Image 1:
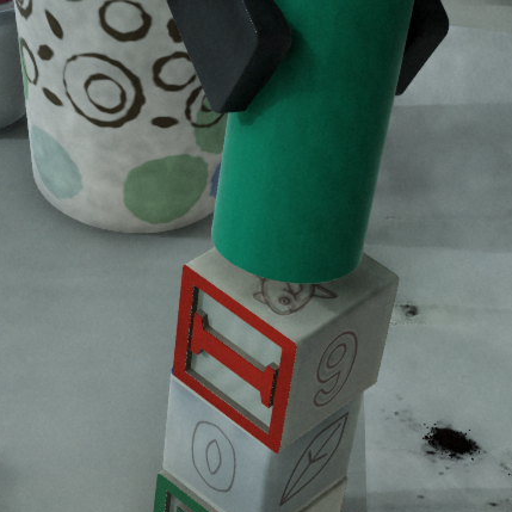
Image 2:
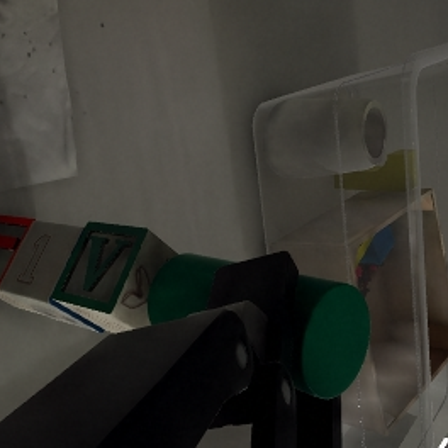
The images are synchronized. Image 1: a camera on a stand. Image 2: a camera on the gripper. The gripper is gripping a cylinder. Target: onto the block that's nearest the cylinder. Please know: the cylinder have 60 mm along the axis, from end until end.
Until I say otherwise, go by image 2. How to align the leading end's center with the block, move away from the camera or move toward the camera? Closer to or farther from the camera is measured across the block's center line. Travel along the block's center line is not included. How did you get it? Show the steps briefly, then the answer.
Image 2: leading end at (182, 296), block at (157, 289)
Image 1: leading end at (286, 245), block at (292, 269)
Let g be the gap along the axis, d the offset away from image 2's camera, and s the offset downward in image 2
s ≈ 0.6 mm
In image 2 it looks 8.3 mm out along the axis: 0.75 g + 0.66 d = 8.3
In image 1 it looks 4.3 mm out along the axis: 0.77 g - 0.59 d + 0.22 s = 4.3
Solving: g = 8.0 mm, d = 3.4 mm
Answer: Toward

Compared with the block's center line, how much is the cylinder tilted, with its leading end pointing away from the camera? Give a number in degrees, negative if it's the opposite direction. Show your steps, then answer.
If it were straight, the cylinder would be seen about 51° from end-on
It's seen about 42° from end-on
Its back end leans 51 - 42 = 9° toward the camera, so its leading end points away from the camera
Answer: 9

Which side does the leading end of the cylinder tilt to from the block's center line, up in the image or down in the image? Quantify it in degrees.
Up, 3°

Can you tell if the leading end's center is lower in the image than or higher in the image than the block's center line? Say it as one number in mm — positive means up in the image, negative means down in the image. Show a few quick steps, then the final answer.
Leading end at (182, 296), block at (157, 289)
Gap along the axis ≈ 8.0 mm
Pushed straight on, it lands at (163, 292)
Its miss has a component of 1.9 px down in the image
Scale that way ≈ 3.07 px/mm
Offset = 1.9 / 3.07 = 0.6 mm
Answer: -0.6
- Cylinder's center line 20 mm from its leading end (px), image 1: (301, 149)
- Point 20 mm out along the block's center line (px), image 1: (305, 186)
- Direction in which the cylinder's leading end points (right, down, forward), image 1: [-0.15, 0.84, 0.52]
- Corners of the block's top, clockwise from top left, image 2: (149, 227), (197, 268), (165, 348), (110, 314)
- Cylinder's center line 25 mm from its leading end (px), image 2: (236, 313)
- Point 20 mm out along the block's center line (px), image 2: (205, 299)
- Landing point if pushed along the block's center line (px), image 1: (281, 278)
